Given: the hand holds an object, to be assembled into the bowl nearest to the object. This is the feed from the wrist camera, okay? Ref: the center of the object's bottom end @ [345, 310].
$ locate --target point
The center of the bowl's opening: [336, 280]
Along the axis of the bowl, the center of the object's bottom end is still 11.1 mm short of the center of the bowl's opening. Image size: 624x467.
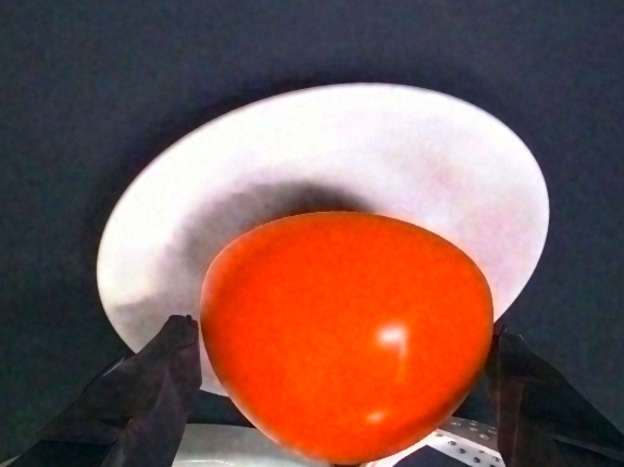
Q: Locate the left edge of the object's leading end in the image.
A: [209, 316]
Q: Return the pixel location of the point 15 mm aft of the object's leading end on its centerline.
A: [341, 379]
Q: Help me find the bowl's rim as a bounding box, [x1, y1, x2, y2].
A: [121, 111, 531, 389]
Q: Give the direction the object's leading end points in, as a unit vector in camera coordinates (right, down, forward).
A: [0.06, -0.65, 0.75]
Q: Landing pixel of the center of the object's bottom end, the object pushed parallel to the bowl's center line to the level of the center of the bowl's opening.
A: [335, 269]
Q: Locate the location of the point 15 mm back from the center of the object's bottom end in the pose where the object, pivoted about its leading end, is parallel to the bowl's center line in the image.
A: [361, 378]
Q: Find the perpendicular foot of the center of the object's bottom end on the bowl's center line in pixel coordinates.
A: [346, 322]
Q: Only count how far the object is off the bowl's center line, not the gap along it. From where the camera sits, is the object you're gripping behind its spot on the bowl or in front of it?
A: In front
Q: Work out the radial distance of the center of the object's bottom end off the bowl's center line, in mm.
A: 4 mm
